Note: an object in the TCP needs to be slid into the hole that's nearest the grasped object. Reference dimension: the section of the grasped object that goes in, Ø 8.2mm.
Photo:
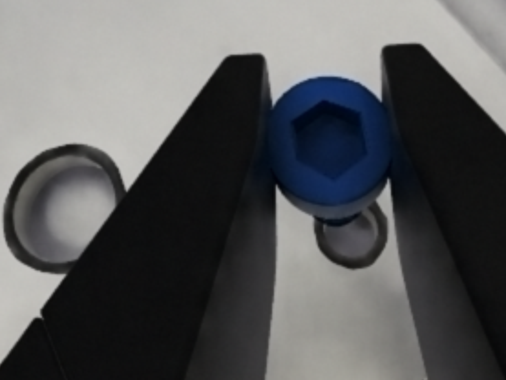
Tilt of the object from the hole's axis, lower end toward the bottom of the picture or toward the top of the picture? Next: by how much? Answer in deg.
0°

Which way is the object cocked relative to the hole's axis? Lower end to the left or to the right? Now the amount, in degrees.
1° right

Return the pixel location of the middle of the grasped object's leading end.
(334, 193)

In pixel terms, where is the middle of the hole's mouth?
(350, 228)

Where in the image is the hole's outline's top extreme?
(349, 200)

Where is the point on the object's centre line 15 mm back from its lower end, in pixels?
(331, 167)

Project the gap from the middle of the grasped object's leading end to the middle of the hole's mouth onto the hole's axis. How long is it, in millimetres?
Hard to tell from nearly end-on: roughly 24 to 39 mm. A look from the side would help.

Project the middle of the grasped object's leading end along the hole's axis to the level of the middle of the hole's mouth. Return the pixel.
(333, 229)

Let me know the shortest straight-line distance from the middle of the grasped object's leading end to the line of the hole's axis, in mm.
2.8
